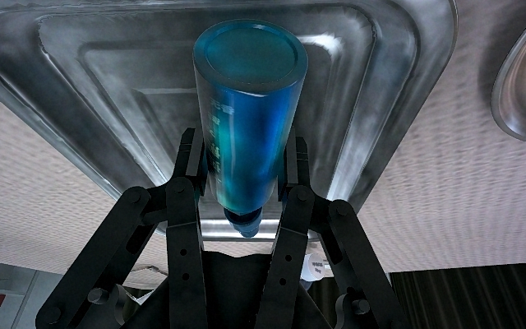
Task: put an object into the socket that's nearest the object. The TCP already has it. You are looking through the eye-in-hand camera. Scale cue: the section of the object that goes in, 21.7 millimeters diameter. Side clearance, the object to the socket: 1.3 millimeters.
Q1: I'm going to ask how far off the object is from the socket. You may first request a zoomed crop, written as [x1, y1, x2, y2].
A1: [180, 130, 310, 260]
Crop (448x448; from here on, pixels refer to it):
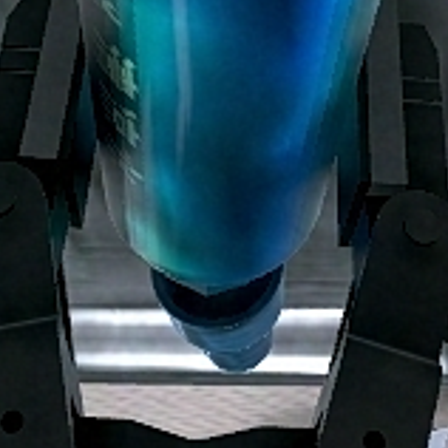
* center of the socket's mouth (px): (216, 265)
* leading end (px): (211, 242)
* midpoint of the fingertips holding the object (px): (226, 33)
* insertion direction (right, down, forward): [0.06, 0.53, 0.84]
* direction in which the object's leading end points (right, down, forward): [-0.09, 0.52, 0.85]
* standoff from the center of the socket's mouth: 12.0 mm
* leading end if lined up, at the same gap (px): (210, 241)
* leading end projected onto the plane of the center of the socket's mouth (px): (217, 265)
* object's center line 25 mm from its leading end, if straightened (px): (194, 184)
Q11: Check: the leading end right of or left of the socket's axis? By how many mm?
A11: 0.2 mm right
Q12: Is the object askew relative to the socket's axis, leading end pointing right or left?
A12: left
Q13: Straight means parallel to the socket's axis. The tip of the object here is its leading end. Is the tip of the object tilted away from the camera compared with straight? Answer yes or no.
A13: yes
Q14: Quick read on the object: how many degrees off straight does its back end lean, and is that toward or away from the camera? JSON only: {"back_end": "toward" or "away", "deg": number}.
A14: {"back_end": "toward", "deg": 3}
